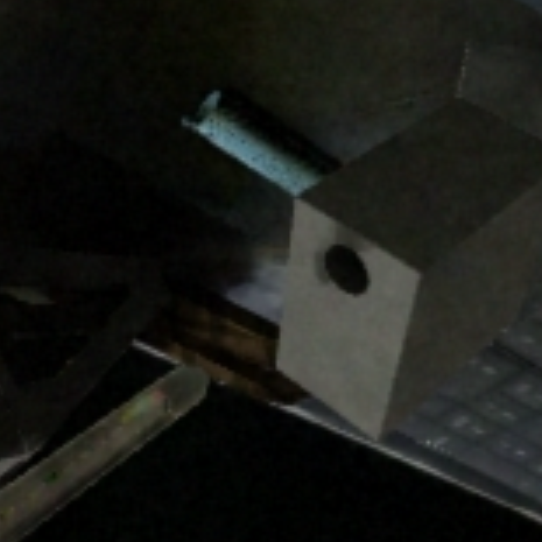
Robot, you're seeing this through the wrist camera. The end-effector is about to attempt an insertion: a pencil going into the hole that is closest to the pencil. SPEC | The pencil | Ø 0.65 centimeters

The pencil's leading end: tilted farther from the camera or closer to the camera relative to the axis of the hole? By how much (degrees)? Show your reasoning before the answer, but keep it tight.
If it were straight, the pencil would be seen about 61° from end-on
It's seen about 38° from end-on
Its tail end leans 61 - 38 = 23° closer to the camera, so its leading end points farther from the camera
Answer: Farther, 23 deg
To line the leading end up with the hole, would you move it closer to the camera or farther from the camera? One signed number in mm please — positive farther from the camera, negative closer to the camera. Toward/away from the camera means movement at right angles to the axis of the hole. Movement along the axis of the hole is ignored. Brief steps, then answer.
Leading end at (196, 378), hole at (346, 270)
Gap along the axis ≈ 35.7 mm
Pushed straight in, it lands at (333, 278)
Its miss has a component of 15.9 px farther from the camera
Scale that way ≈ 3.45 px/mm
Offset = 15.9 / 3.45 = 4.6 mm
Answer: -4.6
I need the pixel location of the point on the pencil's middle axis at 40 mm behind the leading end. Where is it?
(47, 487)
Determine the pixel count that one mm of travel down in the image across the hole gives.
5.6
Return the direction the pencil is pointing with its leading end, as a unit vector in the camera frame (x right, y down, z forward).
[0.52, -0.43, 0.74]
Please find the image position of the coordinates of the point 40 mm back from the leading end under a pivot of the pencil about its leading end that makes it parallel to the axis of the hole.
(6, 519)
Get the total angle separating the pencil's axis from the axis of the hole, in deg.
23 deg
